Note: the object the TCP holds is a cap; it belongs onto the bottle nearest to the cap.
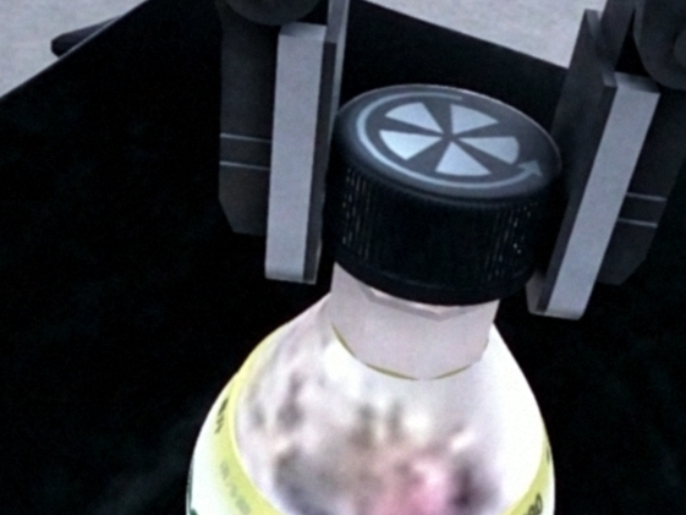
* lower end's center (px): (429, 236)
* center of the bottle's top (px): (425, 256)
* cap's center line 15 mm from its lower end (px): (448, 144)
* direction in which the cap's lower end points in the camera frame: [-0.17, 0.77, 0.62]
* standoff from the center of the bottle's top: 4.2 mm
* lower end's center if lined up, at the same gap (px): (429, 235)
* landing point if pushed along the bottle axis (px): (424, 257)
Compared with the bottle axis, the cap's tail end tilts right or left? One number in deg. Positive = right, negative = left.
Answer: -1
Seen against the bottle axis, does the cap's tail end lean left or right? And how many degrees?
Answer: left, 1°
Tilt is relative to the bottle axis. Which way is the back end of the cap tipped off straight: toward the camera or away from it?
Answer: The back end is tipped away from the camera.
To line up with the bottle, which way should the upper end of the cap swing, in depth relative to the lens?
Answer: Toward the lens
